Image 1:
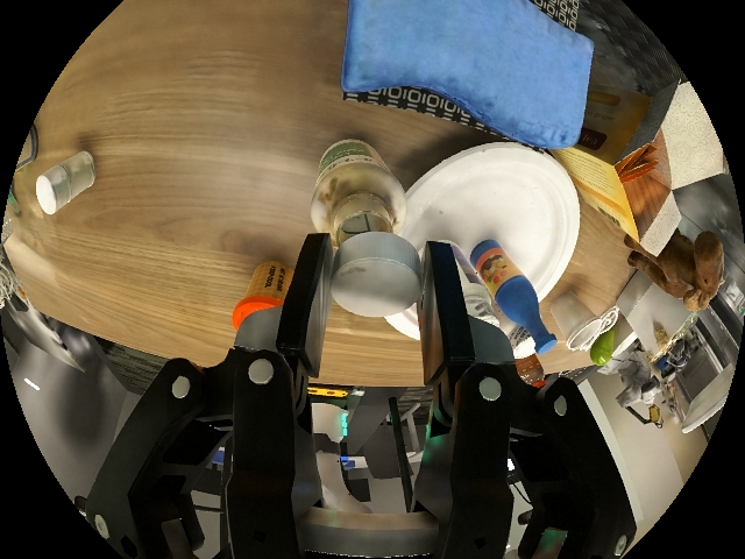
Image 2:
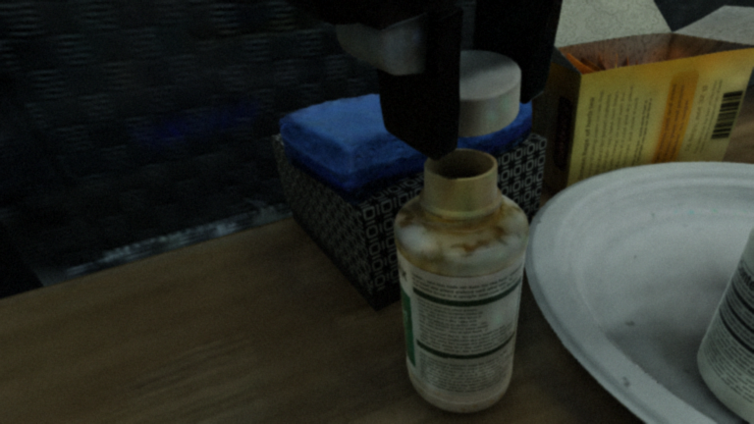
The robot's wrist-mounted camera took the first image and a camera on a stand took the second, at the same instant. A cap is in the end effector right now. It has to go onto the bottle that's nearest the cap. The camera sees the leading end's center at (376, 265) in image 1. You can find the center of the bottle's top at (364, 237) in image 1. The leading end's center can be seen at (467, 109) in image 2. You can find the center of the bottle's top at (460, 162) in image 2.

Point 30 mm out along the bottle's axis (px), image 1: (376, 294)
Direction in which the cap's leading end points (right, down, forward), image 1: [0.05, -0.75, 0.66]
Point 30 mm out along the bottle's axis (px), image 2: (460, 58)
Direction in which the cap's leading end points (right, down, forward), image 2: [0.13, 0.71, 0.70]
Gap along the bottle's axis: 15.9 mm
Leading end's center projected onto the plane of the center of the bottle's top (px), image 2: (466, 161)
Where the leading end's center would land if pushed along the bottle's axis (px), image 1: (370, 238)

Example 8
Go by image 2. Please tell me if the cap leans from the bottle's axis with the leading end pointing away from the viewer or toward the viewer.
Away

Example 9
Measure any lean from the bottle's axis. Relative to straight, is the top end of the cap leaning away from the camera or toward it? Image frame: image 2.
It leans 13.0 degrees toward the camera.

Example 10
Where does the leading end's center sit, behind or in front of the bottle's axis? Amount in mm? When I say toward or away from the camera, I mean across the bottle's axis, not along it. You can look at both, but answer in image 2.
1.1 mm behind

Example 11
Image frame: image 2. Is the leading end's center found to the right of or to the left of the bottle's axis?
Right

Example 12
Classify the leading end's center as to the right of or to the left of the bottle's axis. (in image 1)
Right

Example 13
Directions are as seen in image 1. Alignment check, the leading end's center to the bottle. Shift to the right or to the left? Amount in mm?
1.9 mm left
